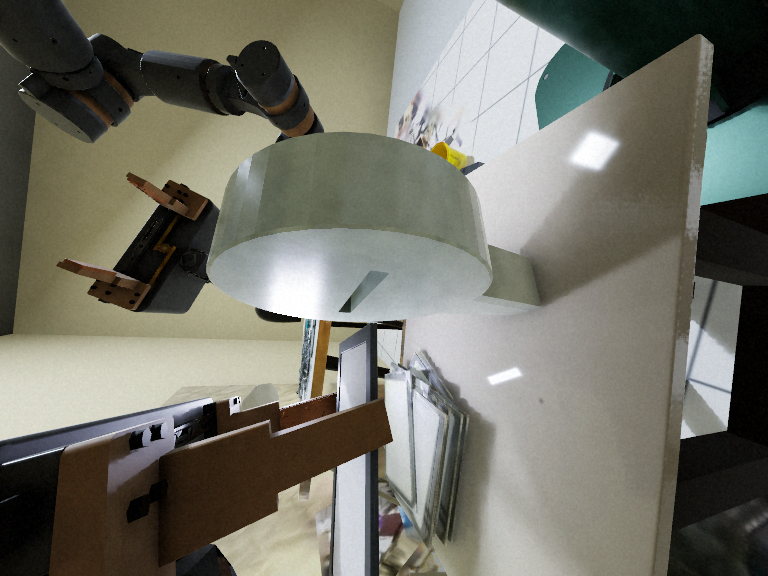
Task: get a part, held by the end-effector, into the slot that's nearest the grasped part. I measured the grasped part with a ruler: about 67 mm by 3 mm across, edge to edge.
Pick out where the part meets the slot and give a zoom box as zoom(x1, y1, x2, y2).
zoom(80, 106, 550, 576)
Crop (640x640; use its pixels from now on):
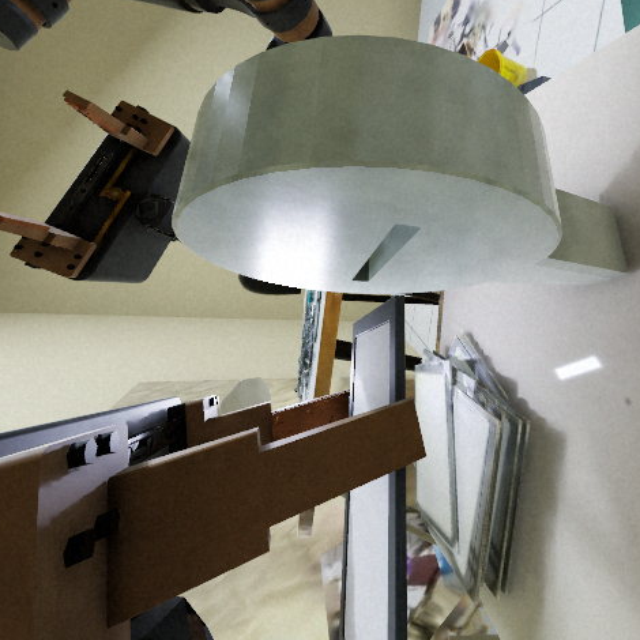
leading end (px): [373, 312]
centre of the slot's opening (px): [378, 260]
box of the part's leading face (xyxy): [353, 294, 404, 323]
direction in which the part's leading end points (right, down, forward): [-0.02, -0.94, 0.34]
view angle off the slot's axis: 73°
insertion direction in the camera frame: [-0.02, -0.94, 0.33]
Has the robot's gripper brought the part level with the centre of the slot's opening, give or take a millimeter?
no
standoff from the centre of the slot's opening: 19.3 mm
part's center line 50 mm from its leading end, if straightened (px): [369, 461]
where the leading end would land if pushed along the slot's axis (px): [374, 264]
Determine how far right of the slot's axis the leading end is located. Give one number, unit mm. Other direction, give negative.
-1.5
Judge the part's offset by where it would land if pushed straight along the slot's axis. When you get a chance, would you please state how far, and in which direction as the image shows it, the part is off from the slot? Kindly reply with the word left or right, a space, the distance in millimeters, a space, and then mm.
left 1.5 mm
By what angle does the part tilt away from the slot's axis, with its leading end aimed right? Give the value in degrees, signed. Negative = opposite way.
0
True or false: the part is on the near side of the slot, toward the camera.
False
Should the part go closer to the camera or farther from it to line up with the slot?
Closer
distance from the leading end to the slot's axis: 5.7 mm
